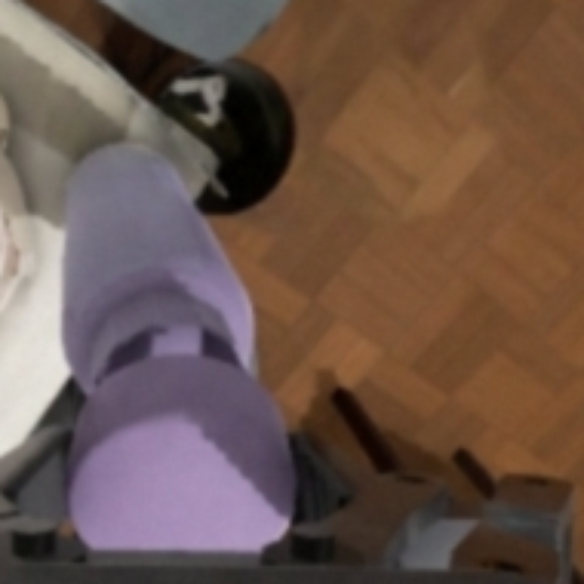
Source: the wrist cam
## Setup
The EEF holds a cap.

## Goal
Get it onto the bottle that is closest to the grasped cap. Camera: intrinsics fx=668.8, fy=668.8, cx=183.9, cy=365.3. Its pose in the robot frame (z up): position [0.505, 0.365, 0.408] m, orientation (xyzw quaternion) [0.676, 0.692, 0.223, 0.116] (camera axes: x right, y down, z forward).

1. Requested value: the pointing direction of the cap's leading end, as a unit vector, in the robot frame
[-0.08, 0.13, -0.99]
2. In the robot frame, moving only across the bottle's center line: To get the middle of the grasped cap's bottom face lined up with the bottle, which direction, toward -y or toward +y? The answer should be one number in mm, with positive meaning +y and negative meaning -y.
2.1
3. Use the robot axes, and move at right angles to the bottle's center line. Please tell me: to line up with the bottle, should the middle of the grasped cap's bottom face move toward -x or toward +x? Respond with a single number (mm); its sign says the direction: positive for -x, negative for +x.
-2.3
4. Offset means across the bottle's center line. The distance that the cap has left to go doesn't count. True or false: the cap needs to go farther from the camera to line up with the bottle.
True
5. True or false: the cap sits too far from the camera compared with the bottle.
False
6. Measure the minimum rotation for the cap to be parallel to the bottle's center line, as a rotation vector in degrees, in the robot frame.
[-8, -4, 0]
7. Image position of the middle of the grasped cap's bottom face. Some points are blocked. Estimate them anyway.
[180, 440]
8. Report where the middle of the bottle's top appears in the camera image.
[174, 394]
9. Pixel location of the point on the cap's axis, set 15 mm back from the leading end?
[180, 477]
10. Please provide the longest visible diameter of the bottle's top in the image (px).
161 px
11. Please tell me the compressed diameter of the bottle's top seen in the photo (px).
136 px
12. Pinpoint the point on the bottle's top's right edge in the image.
[252, 375]
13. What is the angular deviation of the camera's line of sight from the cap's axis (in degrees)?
38.4°
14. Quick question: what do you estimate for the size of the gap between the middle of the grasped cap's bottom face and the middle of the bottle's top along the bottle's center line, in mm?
28.0 mm
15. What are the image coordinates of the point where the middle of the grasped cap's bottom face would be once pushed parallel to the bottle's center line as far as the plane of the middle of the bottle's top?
[167, 388]
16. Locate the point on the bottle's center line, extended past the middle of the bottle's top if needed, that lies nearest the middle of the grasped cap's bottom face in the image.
[187, 446]
